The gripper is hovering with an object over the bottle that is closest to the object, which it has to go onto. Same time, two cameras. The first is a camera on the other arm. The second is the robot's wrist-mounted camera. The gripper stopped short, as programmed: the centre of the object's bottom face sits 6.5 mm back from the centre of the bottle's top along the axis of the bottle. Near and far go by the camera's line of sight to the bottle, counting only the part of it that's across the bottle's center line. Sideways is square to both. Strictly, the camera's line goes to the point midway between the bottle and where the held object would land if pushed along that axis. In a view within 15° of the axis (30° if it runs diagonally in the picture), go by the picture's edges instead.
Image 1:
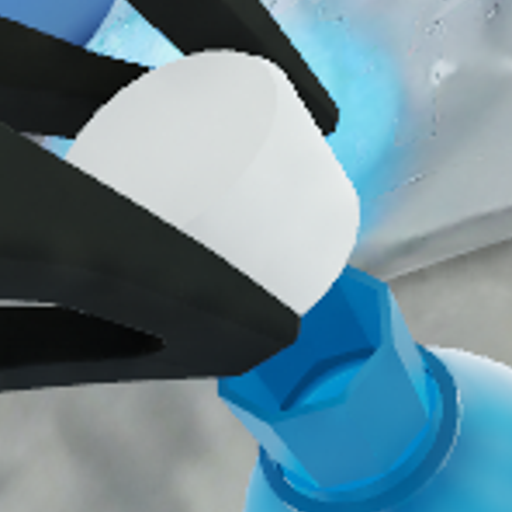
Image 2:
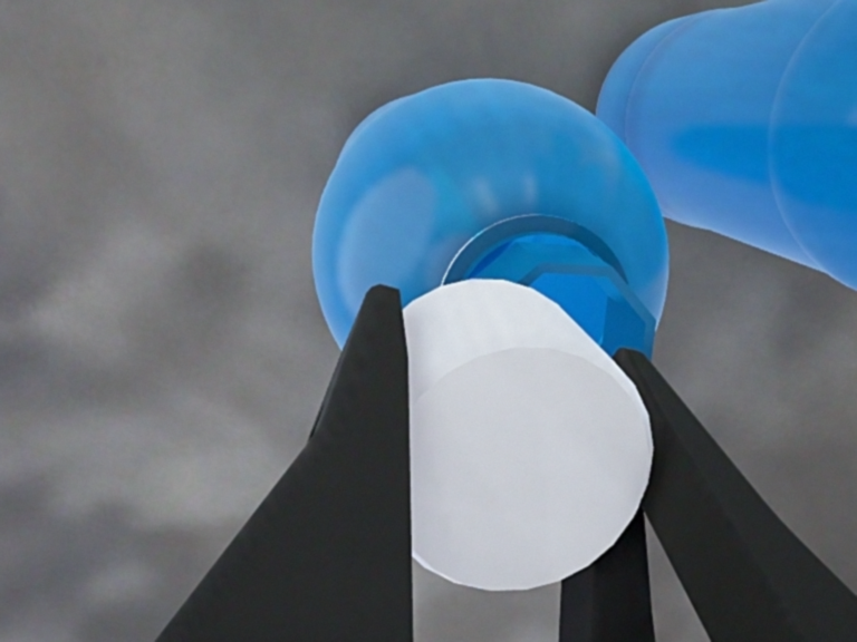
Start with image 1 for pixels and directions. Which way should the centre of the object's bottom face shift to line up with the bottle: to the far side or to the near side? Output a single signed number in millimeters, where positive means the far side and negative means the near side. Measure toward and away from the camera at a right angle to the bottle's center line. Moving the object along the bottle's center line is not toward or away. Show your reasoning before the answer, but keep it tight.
Image 1: leading end at x=247, y=247, bottle at x=302, y=337
Image 2: leading end at x=478, y=393, bottle at x=567, y=349
Let g be the gap along the axis, d the offset away from image 1's camera, and s the offset to the right in image 1
s ≈ 0.2 mm
In image 1 it looks 14.6 mm out along the axis: 0.63 g + 0.78 d = 14.6
In image 2 it looks -12.4 mm across the axis (right is positive): -0.92 d + 0.39 s = -12.4
Solving: g = 6.4 mm, d = 13.6 mm
So: -13.6

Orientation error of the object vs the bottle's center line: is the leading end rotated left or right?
right

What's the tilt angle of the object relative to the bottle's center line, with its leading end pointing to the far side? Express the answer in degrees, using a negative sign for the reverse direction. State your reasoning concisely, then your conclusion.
If it were straight, the object would be seen about 45° from end-on
It's seen about 43° from end-on
Its rear end leans 45 - 43 = 2° to the near side, so its leading end points to the far side
So: 2
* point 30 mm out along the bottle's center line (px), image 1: x=211, y=194
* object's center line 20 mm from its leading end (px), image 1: x=175, y=163
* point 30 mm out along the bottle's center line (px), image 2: x=627, y=418
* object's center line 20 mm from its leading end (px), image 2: x=512, y=457
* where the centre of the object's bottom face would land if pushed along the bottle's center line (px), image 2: x=472, y=379
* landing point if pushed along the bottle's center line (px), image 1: x=264, y=274

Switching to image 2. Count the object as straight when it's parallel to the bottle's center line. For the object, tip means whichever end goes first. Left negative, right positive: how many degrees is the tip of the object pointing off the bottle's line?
-4°

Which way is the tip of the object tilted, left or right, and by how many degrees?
Left, 4 degrees

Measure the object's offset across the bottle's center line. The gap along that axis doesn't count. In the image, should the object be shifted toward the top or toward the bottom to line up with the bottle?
Toward the top

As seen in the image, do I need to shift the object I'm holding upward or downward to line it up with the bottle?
upward

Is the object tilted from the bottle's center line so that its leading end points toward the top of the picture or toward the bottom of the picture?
up

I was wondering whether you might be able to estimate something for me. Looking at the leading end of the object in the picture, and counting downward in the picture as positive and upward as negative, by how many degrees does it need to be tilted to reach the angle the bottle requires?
+4°
